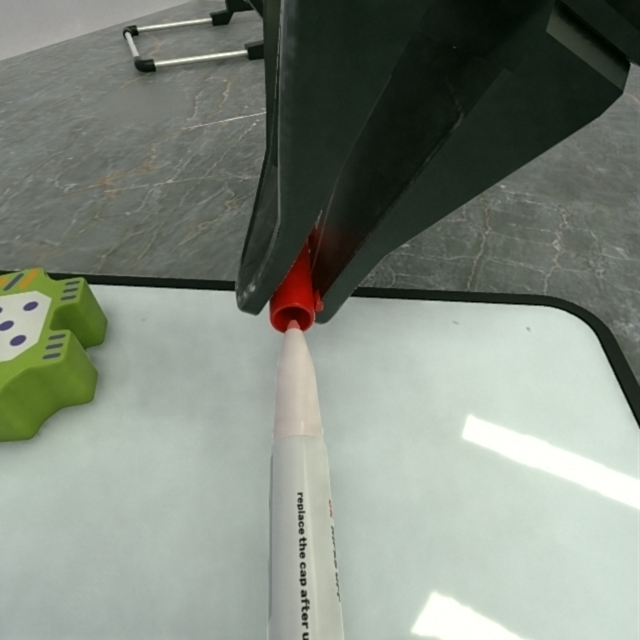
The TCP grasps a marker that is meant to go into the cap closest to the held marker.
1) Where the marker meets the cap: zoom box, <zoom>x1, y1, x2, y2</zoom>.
<zoom>230, 300, 370, 440</zoom>
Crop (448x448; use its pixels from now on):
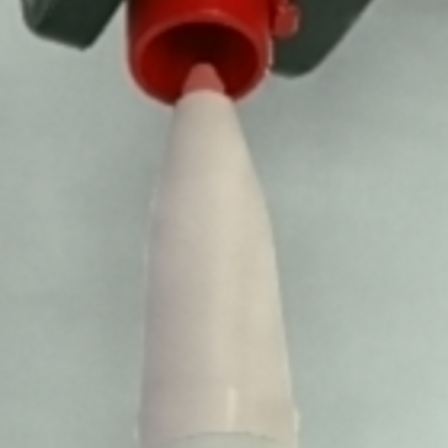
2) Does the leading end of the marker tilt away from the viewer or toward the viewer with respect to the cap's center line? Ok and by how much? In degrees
3° away
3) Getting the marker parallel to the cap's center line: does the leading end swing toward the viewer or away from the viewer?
toward
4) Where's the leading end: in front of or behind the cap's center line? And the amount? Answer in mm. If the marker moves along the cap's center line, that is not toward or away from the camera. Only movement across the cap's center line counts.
0 mm
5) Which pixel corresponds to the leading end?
[203, 68]
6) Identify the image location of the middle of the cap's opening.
[199, 63]
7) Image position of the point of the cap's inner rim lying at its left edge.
[138, 67]
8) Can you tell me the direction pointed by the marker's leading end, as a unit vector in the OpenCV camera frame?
[-0.07, -0.69, 0.72]
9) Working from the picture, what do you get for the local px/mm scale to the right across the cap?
13.7
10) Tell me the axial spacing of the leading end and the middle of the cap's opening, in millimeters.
0
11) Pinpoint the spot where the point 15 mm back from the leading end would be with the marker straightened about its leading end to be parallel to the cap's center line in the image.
[213, 236]
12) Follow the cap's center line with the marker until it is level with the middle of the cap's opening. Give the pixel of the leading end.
[203, 65]
